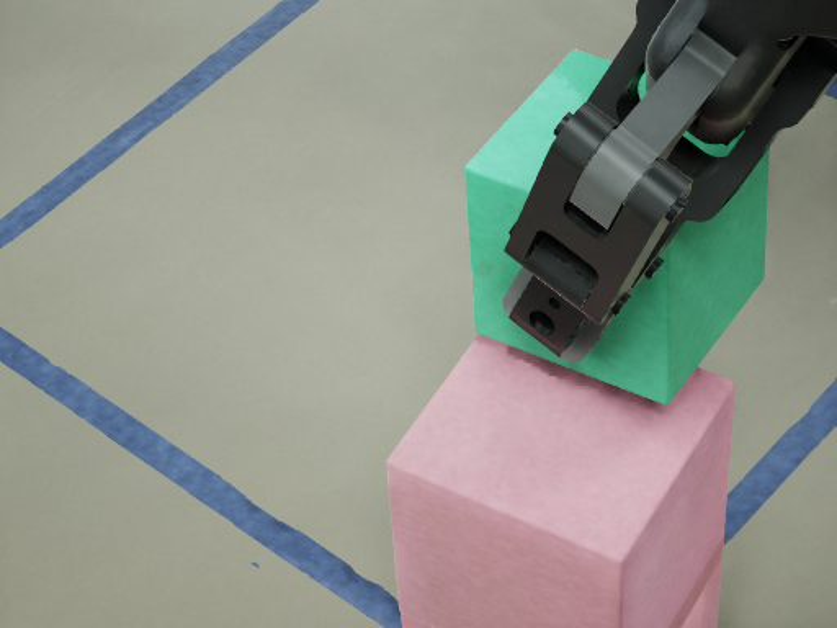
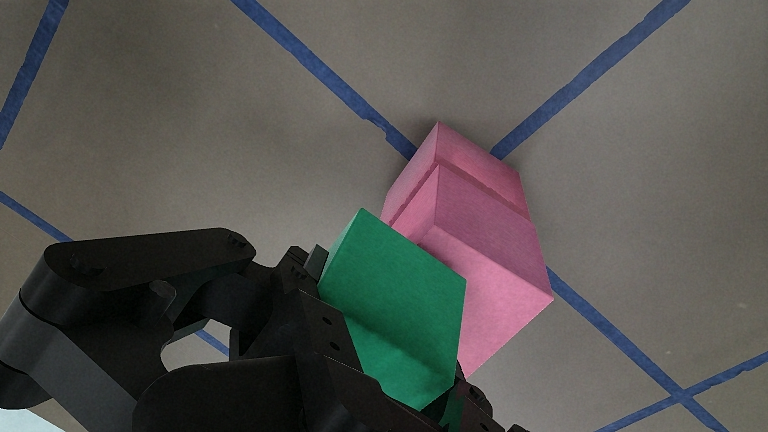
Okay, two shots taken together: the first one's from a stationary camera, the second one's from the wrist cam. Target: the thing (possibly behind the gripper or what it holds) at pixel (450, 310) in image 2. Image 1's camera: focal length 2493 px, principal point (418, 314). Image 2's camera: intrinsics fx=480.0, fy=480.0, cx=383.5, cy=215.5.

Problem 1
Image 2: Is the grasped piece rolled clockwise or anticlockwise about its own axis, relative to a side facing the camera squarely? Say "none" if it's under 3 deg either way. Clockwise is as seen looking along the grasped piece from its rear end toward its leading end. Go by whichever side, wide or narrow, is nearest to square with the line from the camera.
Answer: Clockwise
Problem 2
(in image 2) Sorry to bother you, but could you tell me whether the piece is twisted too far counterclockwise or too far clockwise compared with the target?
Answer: Clockwise
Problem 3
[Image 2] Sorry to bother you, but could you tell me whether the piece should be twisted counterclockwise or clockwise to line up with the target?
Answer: Counterclockwise
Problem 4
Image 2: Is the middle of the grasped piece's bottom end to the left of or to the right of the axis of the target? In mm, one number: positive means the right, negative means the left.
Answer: -29.5
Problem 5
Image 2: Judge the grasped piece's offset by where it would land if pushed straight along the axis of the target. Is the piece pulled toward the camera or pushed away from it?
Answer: pulled
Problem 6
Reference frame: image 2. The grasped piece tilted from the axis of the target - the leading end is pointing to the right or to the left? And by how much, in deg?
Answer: Right, 5 deg
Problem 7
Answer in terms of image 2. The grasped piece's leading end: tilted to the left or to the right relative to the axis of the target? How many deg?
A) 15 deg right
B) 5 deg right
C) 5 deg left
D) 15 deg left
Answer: B
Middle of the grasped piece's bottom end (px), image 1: (620, 306)
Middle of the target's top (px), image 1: (562, 420)
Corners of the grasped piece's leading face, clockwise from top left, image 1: (577, 212), (765, 278), (667, 408), (473, 333)
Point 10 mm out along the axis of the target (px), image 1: (562, 391)
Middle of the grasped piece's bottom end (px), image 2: (379, 283)
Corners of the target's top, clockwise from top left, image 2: (433, 224), (556, 299), (464, 381), (355, 320)
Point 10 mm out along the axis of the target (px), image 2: (450, 327)
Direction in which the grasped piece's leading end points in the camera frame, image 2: [0.22, -0.50, 0.84]
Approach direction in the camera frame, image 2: [0.14, -0.49, 0.86]
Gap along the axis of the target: 5.4 mm
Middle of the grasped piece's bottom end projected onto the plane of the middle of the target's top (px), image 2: (381, 274)
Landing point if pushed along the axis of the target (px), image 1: (620, 321)
